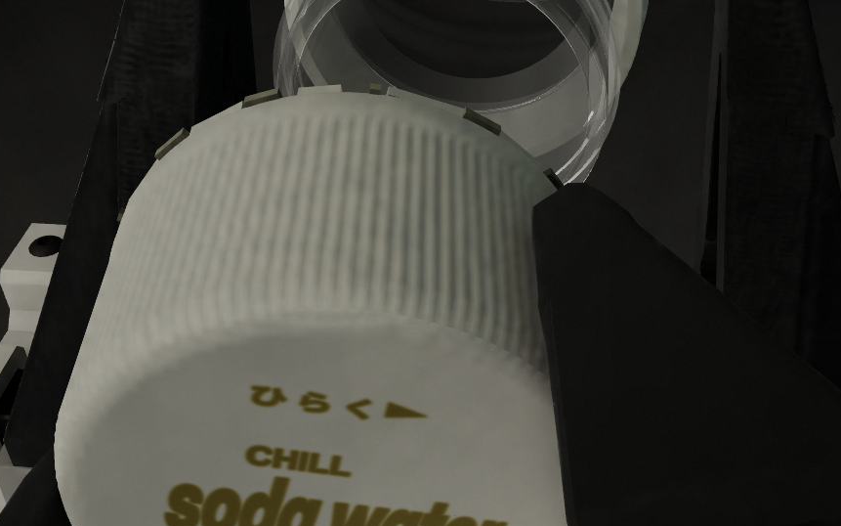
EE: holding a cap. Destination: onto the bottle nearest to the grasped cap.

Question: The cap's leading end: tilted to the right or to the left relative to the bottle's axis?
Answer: Left

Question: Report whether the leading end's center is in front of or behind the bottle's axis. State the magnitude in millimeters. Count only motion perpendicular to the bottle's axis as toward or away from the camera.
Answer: 5 mm behind

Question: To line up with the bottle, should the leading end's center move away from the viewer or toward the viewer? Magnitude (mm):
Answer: 5 mm toward

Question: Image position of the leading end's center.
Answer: (357, 286)

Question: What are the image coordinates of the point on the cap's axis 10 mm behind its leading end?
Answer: (348, 398)

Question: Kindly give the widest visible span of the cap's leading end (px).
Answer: 474

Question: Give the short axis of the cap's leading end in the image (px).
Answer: 359

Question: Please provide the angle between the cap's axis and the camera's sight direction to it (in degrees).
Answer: 41

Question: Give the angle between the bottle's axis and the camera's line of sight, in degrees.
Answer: 31

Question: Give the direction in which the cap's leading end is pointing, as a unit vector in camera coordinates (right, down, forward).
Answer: [-0.04, -0.67, 0.74]

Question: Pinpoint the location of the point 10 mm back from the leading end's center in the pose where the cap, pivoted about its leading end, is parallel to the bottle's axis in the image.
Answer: (328, 395)

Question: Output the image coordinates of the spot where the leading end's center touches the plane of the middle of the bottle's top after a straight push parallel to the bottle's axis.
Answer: (391, 157)

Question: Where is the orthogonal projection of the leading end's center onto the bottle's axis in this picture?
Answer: (413, 240)
